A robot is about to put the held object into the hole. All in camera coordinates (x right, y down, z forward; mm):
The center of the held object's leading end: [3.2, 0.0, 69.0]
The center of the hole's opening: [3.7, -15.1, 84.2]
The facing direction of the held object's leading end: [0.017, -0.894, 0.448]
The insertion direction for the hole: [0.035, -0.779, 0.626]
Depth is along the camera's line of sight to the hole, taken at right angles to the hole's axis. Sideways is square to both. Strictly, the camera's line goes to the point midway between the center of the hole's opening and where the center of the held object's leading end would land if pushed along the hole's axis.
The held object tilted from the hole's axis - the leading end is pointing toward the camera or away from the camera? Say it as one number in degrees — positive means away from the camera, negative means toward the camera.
-12
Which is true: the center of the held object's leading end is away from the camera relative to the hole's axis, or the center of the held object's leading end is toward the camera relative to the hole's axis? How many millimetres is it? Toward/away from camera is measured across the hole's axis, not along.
Toward, 2 mm
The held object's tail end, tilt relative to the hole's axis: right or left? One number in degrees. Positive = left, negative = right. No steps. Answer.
-1
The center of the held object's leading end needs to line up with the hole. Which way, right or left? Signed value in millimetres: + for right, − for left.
0
